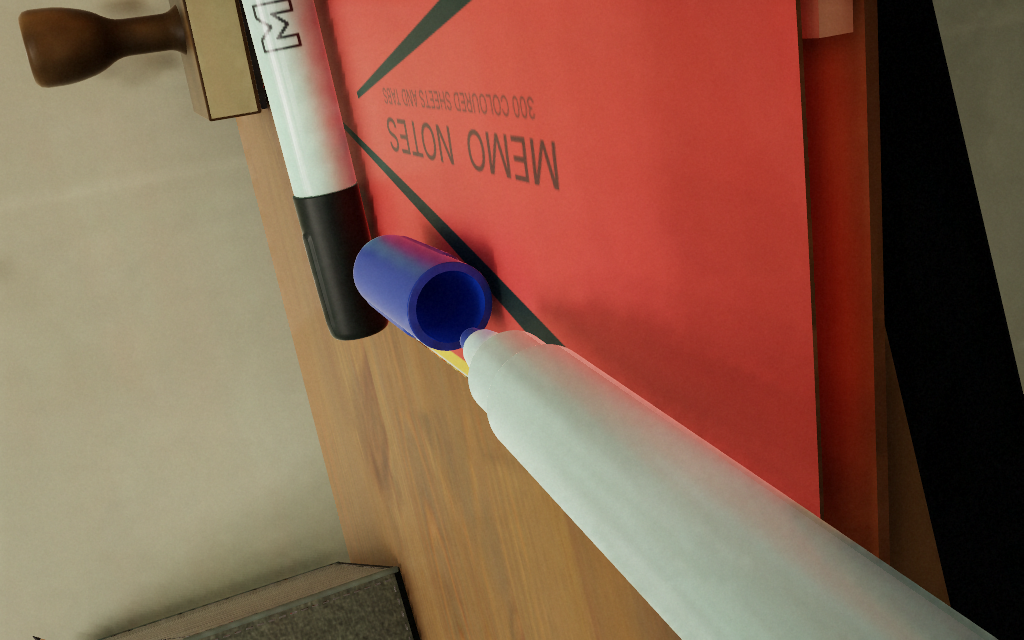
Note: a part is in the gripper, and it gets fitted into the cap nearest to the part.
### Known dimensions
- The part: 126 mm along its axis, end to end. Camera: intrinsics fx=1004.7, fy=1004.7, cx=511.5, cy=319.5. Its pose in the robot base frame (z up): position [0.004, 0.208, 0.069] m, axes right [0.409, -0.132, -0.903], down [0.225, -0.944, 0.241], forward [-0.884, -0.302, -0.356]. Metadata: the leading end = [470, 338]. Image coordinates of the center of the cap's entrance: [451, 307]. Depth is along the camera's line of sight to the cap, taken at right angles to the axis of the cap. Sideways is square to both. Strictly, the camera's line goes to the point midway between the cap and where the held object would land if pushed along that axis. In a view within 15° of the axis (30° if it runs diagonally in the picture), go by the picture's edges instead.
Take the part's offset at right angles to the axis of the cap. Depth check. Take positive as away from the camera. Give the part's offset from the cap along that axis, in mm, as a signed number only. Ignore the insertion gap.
-2
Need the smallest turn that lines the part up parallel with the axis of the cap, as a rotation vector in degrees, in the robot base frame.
[0, 5, 0]
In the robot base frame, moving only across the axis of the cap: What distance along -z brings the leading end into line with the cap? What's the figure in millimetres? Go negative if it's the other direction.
3
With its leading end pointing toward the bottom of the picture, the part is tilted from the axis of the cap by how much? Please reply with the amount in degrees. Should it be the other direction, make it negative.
-3
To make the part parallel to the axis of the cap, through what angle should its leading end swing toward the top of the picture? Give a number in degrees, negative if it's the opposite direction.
-3
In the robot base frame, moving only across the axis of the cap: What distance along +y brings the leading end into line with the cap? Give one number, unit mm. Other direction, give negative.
1
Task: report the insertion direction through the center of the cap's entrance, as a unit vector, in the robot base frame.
[-1.00, 0.00, 0.01]
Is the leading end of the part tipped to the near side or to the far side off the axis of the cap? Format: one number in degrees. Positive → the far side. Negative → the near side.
3
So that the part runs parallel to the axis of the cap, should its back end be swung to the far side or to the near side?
far side
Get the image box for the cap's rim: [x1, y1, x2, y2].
[416, 270, 484, 342]
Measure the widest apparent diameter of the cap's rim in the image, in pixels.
74
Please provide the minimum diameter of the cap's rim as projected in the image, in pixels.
66
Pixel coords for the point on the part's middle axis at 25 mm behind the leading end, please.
[529, 389]
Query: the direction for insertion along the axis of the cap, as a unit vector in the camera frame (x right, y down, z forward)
[-0.42, -0.22, 0.88]
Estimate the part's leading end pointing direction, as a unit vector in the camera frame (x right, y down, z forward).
[-0.34, -0.24, 0.91]
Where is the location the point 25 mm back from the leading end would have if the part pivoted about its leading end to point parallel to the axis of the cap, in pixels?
[544, 385]
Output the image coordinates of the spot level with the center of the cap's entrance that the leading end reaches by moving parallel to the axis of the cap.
[433, 315]
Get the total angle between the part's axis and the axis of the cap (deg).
5
